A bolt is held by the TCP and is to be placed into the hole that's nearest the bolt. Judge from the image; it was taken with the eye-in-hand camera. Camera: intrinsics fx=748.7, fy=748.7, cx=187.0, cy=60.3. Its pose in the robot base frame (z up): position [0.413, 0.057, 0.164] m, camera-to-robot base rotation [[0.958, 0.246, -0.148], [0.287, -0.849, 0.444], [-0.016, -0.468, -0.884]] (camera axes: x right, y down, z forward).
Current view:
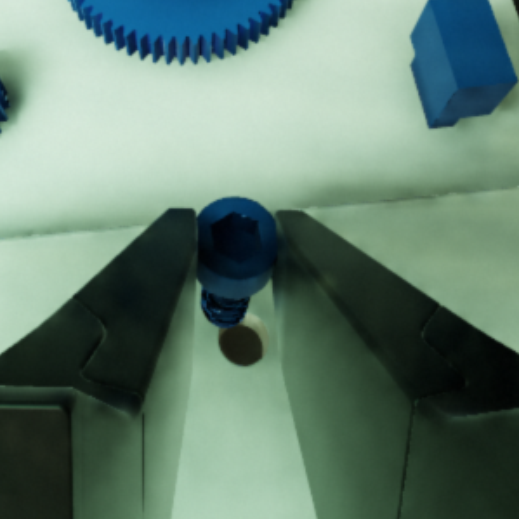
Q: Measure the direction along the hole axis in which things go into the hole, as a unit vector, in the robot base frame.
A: [0.00, 0.00, -1.00]
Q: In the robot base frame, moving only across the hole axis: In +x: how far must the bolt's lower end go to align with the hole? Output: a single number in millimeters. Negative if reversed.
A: 4.8
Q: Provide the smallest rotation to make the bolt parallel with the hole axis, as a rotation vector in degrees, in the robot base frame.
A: [9, 0, 0]
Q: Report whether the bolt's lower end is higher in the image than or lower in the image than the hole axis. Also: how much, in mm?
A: higher, 4.1 mm
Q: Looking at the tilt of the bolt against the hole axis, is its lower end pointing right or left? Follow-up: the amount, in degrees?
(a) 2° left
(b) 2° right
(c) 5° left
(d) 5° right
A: a
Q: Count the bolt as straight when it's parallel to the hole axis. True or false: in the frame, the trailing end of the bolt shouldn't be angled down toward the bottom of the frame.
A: False
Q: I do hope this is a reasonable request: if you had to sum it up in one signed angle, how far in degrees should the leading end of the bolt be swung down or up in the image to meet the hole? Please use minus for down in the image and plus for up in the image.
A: +9°
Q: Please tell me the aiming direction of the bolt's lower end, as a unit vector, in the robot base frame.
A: [0.01, -0.16, -0.99]
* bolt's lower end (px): (224, 303)
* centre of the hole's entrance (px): (243, 338)
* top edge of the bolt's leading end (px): (223, 280)
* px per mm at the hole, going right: 5.5
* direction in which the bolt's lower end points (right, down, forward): [-0.02, 0.60, 0.80]
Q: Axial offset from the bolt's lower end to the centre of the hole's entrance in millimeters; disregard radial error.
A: Hard to tell from nearly end-on: roughly 1 to 17 mm. A side view would settle it.
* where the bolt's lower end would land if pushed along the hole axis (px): (222, 315)
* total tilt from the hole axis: 9°
